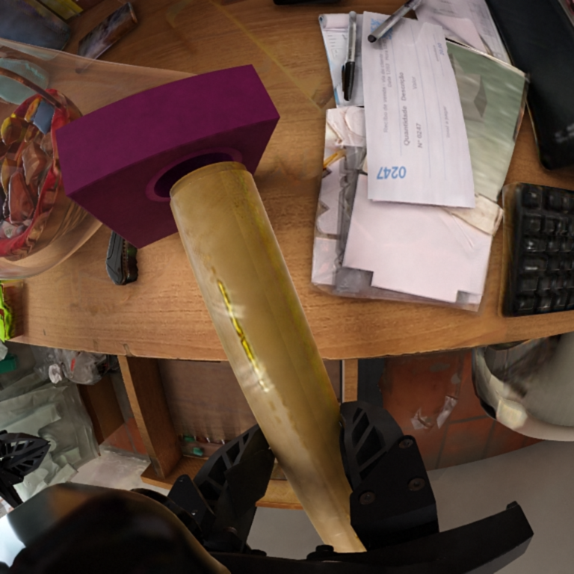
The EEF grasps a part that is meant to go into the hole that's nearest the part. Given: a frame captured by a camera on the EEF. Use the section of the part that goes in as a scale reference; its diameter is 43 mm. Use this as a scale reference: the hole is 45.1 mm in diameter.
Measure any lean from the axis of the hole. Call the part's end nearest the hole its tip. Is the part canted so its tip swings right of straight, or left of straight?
Right

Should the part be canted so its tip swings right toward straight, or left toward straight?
Left

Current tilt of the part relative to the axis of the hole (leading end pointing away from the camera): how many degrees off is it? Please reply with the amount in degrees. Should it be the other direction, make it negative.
1

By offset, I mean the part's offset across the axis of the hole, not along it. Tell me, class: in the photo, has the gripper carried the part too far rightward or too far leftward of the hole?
It has carried it too far rightward.

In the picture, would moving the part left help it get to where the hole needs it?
Yes

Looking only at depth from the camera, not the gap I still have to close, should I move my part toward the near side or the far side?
Toward the far side.

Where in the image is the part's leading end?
[208, 182]

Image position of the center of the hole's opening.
[194, 176]

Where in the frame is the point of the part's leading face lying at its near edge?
[203, 166]

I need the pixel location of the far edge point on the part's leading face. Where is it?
[212, 194]

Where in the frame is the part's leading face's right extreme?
[246, 169]

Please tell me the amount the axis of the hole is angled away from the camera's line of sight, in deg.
67

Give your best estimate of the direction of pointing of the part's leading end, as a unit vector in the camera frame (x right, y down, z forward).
[-0.36, -0.93, -0.06]

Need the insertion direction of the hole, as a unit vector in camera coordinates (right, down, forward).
[-0.39, -0.92, -0.09]

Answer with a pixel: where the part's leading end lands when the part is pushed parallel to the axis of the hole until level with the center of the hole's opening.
[202, 168]

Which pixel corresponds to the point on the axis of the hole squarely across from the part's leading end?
[199, 190]
